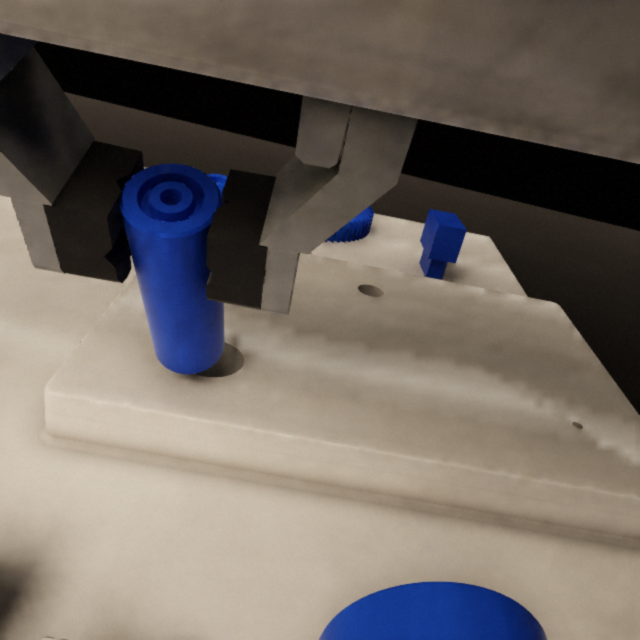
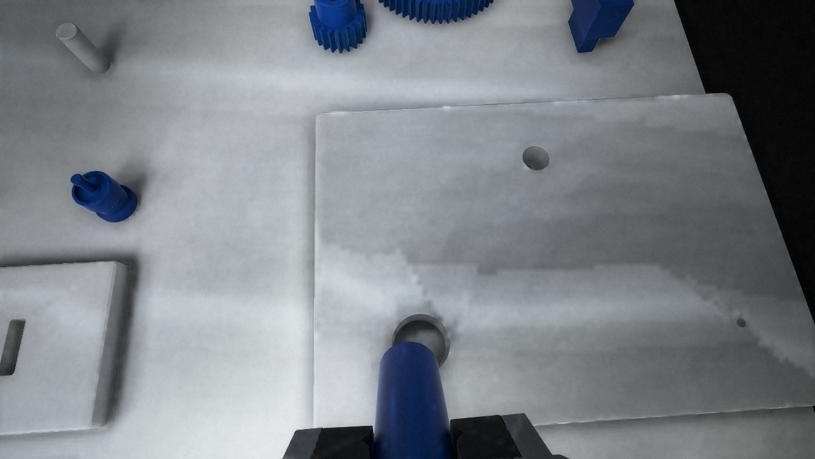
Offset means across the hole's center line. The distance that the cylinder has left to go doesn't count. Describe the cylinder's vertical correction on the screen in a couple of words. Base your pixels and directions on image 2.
Move it up

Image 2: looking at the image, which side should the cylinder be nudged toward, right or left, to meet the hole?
right

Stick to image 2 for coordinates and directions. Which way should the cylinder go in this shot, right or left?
It should go right.

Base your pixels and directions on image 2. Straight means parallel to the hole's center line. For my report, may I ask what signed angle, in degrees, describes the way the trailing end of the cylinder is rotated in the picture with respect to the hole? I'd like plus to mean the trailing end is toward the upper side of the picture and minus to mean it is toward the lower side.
-29.6°

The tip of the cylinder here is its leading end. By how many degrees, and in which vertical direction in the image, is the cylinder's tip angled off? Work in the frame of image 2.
29.6° up
